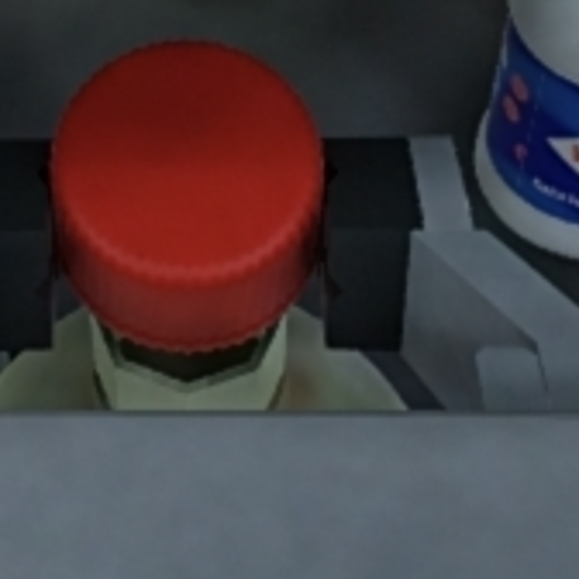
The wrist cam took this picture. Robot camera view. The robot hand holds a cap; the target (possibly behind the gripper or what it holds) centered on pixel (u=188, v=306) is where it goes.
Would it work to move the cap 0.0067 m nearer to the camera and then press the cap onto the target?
Not yet. That move goes the wrong way. Swing the cap's upper end 13.1° further from the camera, pivoting on its leading end. Shift the cap 0.0067 m further from the camera. Then push it straight on.
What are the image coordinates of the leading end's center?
(186, 223)
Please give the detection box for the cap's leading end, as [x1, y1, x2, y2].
[53, 103, 321, 353]
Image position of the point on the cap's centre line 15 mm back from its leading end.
(186, 168)
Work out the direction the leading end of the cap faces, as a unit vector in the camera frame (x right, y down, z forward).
[0.05, 0.54, 0.84]
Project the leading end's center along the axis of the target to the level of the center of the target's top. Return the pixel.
(189, 352)
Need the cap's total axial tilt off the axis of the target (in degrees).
13.1°
